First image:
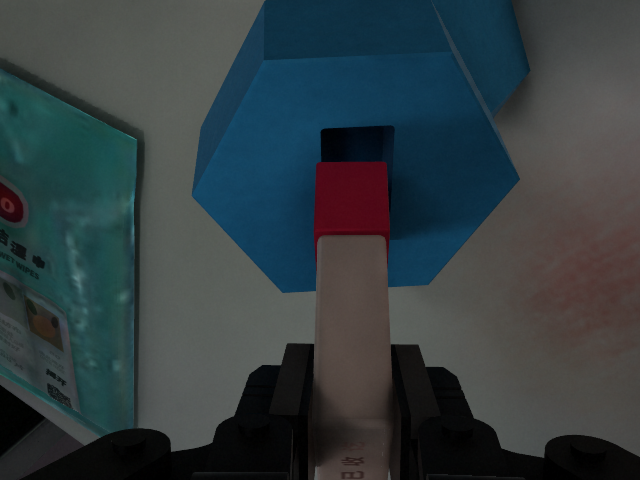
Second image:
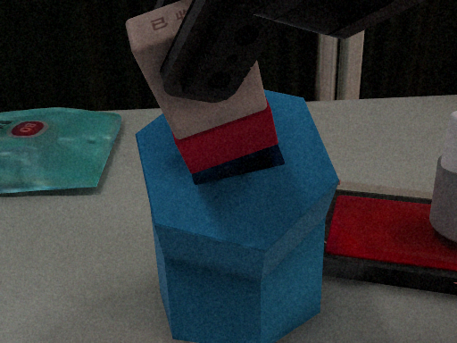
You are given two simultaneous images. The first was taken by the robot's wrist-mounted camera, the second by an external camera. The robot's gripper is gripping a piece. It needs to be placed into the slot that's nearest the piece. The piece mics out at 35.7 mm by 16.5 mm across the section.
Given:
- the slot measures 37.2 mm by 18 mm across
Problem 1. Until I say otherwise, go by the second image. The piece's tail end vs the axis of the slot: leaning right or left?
left
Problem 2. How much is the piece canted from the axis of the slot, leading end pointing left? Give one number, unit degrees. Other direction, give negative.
-12
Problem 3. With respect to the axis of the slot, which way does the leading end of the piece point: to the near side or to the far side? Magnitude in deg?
near side, 1°
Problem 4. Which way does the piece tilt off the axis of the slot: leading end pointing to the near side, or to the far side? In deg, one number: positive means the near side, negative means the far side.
1
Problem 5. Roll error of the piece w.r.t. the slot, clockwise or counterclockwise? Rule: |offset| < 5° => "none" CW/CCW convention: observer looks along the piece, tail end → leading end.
none
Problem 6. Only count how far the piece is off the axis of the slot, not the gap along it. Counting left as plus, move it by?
-2 mm
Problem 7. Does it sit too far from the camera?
Yes.
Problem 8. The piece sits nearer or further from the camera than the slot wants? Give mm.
Further, 2 mm.
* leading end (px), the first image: (351, 210)
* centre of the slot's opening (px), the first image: (356, 188)
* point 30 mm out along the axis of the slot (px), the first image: (368, 268)
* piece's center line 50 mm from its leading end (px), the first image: (352, 392)
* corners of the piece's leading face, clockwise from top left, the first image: (315, 161), (386, 160), (381, 253), (320, 253)
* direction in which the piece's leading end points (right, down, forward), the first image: [0.02, -0.79, 0.62]
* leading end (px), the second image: (229, 143)
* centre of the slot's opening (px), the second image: (234, 155)
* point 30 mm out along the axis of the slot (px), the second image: (235, 110)
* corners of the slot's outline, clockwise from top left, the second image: (184, 147), (271, 128), (285, 164), (194, 185)
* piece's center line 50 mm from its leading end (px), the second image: (196, 52)
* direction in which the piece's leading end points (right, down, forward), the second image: [0.21, 0.52, 0.83]
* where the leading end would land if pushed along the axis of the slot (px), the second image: (229, 152)
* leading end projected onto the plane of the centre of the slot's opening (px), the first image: (349, 194)
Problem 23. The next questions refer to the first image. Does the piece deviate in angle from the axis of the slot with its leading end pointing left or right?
right
